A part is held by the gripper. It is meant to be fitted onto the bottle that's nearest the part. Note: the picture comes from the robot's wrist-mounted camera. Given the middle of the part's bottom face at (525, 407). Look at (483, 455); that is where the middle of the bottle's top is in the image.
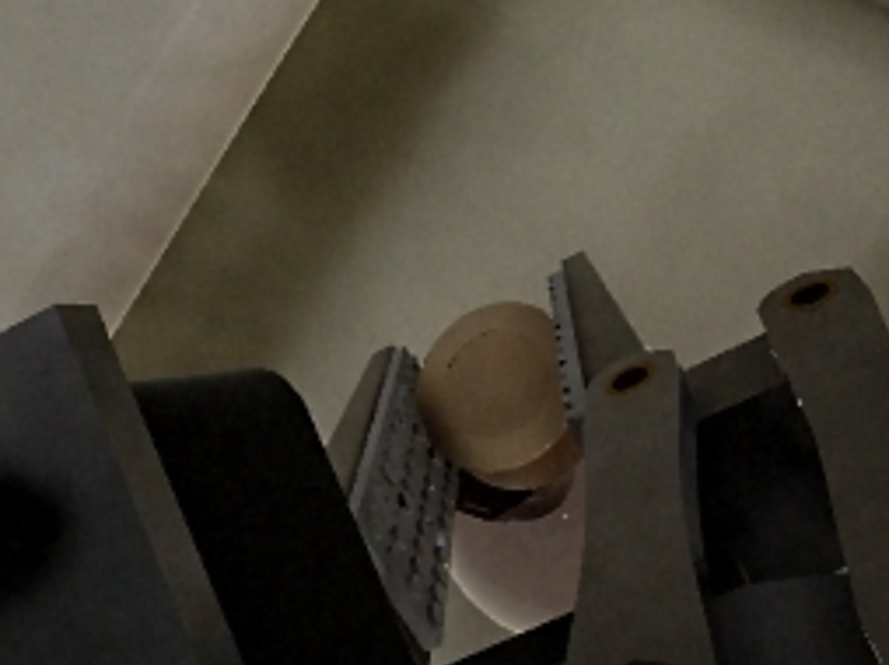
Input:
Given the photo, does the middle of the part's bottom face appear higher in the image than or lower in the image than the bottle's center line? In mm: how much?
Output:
10.6 mm higher
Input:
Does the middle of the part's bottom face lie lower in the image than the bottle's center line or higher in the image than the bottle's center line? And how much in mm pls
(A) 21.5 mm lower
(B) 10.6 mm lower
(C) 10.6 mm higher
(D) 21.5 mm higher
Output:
C
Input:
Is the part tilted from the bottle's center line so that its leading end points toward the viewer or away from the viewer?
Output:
toward
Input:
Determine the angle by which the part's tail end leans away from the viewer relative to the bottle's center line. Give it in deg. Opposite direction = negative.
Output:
5
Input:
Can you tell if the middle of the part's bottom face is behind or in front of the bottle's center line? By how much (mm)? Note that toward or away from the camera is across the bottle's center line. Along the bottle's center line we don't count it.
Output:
6.9 mm in front
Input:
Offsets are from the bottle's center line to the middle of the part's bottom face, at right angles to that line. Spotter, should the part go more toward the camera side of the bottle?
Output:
No
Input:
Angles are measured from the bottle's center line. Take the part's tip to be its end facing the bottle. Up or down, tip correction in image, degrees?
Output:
Up 6°
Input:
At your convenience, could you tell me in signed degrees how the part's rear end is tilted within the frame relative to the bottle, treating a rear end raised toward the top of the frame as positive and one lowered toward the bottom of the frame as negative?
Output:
+6°
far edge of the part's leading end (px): (457, 383)
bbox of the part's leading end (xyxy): [449, 330, 605, 490]
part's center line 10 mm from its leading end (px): (505, 390)
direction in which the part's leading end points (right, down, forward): [0.33, 0.41, 0.85]
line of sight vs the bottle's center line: 21°
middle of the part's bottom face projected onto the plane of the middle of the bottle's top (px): (537, 413)
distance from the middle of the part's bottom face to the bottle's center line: 12.6 mm
